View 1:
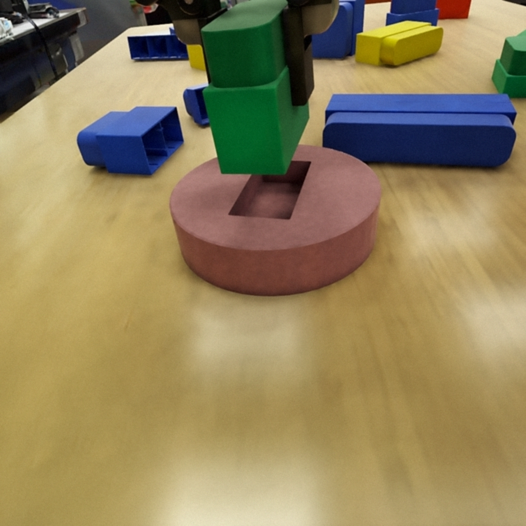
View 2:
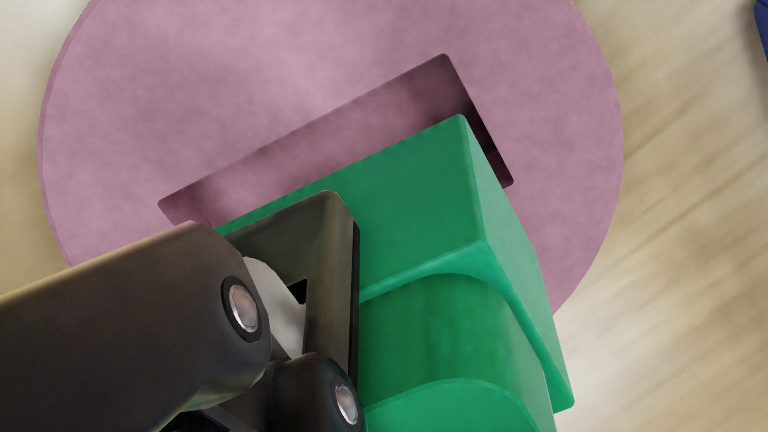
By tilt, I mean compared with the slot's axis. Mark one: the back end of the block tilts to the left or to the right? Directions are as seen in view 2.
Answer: left
